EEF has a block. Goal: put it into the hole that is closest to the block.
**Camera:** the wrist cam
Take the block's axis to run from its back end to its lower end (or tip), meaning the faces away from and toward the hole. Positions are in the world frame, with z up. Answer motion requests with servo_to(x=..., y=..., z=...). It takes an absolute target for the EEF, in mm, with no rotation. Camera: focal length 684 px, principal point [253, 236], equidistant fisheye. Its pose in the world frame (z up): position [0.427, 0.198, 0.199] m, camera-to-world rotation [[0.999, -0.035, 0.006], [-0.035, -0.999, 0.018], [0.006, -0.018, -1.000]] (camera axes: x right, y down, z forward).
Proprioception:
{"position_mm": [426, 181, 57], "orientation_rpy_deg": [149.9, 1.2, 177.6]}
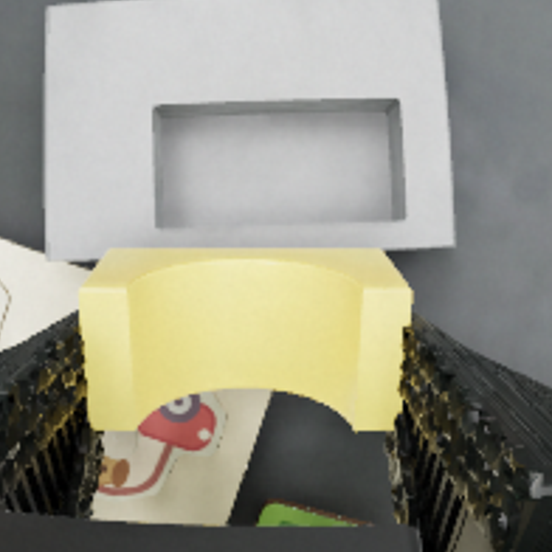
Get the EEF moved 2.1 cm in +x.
servo_to(x=447, y=181, z=57)
